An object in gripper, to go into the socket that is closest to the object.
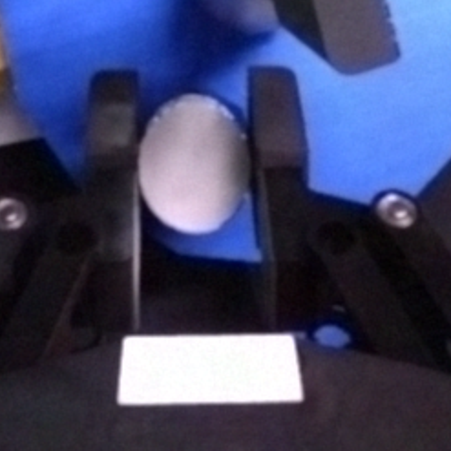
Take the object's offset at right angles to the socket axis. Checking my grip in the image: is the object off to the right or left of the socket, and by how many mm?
Left, 2.1 mm

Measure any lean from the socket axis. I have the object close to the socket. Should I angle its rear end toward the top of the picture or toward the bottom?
Top

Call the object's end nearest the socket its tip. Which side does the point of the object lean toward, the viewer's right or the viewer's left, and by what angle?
The viewer's right, 7°

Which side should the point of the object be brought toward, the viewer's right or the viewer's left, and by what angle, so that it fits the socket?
The viewer's left, 7°

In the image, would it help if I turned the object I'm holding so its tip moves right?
No
